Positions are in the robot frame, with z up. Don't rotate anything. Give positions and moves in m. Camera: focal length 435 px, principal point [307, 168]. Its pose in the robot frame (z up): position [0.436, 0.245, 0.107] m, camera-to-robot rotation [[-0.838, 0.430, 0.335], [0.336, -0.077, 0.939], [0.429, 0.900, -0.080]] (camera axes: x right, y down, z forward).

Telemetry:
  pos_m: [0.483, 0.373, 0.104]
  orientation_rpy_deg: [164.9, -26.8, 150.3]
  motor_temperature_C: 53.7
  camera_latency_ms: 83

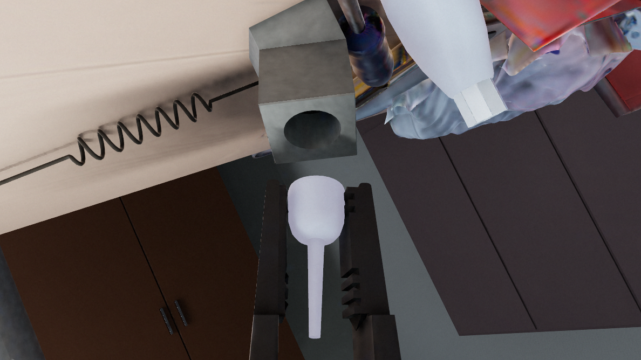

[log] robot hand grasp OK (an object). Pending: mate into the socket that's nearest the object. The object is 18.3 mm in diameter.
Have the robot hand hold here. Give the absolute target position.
[0.483, 0.373, 0.104]
